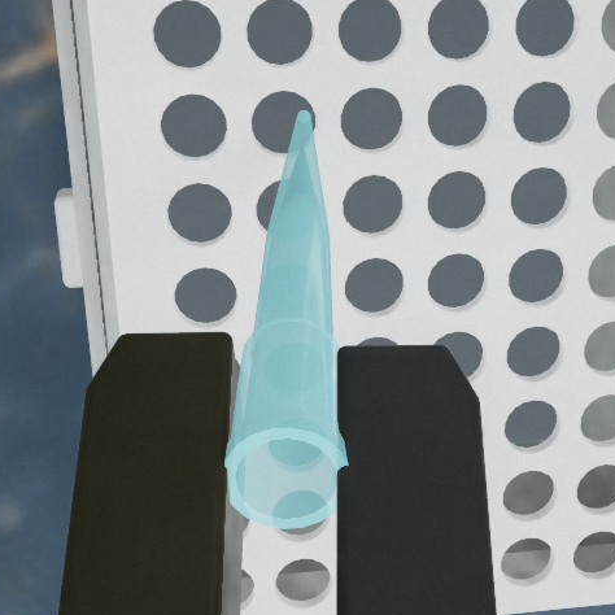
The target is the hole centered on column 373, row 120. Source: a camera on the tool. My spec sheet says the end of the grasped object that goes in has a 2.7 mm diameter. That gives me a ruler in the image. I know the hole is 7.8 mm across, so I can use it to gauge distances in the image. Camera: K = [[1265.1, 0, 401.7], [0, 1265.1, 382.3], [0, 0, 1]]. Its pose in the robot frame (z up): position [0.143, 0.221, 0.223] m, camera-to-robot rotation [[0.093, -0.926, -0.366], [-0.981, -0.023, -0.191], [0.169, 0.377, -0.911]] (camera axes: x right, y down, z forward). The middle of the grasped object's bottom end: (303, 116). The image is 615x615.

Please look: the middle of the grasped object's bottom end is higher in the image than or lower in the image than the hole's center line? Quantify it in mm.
Higher, 0.8 mm
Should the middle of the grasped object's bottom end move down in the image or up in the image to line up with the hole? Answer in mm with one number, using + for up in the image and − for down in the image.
-0.8
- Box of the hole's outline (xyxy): [340, 87, 404, 153]
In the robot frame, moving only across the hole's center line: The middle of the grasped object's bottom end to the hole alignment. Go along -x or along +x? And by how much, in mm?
-x, 0.1 mm
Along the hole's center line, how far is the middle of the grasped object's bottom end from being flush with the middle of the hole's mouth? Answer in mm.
Hard to tell when looking along the axis: roughly 0 to 14 mm. A side view would help.
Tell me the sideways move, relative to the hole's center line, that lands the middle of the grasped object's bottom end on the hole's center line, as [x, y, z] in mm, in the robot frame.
[-0.1, -8.3, 0.0]
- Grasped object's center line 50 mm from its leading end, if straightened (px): (363, 229)
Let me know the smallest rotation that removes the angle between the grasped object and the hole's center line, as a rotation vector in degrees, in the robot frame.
[6, 12, 0]
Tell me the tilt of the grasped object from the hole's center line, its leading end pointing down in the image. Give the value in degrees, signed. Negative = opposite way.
-11
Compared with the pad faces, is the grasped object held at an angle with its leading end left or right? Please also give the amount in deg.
Left, 1 deg
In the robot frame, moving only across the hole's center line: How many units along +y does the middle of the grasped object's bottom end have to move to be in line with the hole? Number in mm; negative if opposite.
-8.3
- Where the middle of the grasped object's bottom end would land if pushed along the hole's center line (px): (303, 116)
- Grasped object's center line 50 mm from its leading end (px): (293, 338)
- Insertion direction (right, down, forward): [-0.17, -0.38, 0.91]
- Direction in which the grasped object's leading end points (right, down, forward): [-0.05, -0.55, 0.83]
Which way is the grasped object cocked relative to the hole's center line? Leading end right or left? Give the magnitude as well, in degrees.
Right, 7 deg
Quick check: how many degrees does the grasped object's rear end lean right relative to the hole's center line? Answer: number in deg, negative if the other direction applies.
-7
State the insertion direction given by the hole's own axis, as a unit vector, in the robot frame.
[0.00, 0.00, -1.00]
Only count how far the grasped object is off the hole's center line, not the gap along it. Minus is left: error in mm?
-8.3 mm
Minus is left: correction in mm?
8.3 mm
